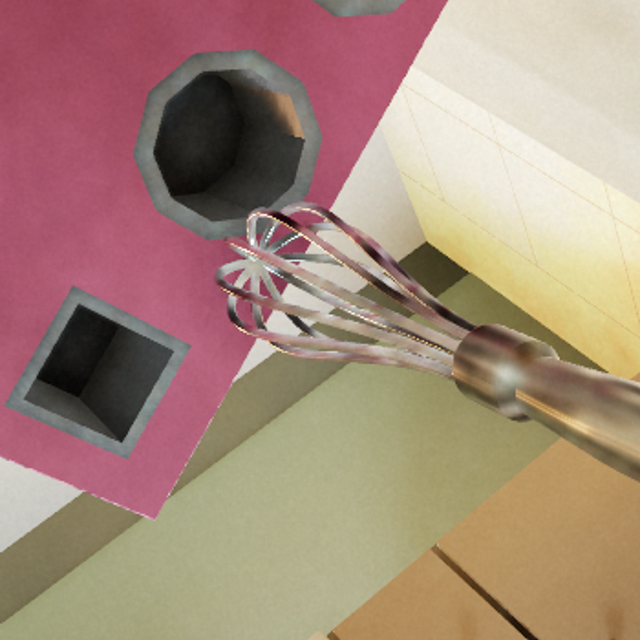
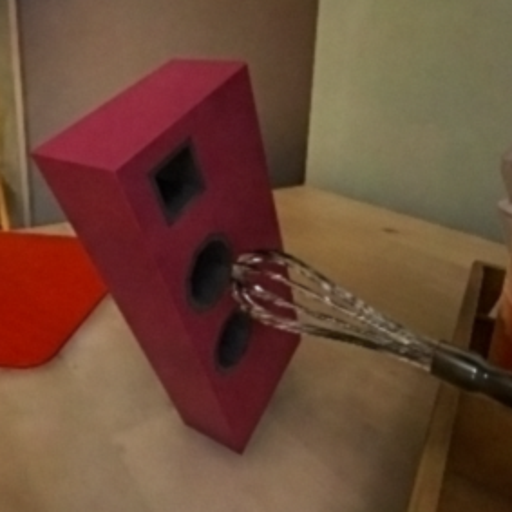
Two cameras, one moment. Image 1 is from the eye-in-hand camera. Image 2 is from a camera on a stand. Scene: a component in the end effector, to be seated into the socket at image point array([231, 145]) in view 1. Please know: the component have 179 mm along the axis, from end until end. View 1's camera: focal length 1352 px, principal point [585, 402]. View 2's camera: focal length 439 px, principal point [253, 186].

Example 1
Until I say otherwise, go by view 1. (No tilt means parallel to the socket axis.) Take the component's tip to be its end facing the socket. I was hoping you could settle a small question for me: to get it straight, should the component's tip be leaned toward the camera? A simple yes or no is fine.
No

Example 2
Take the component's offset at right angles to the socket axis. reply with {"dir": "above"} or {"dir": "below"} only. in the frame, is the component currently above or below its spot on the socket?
{"dir": "below"}
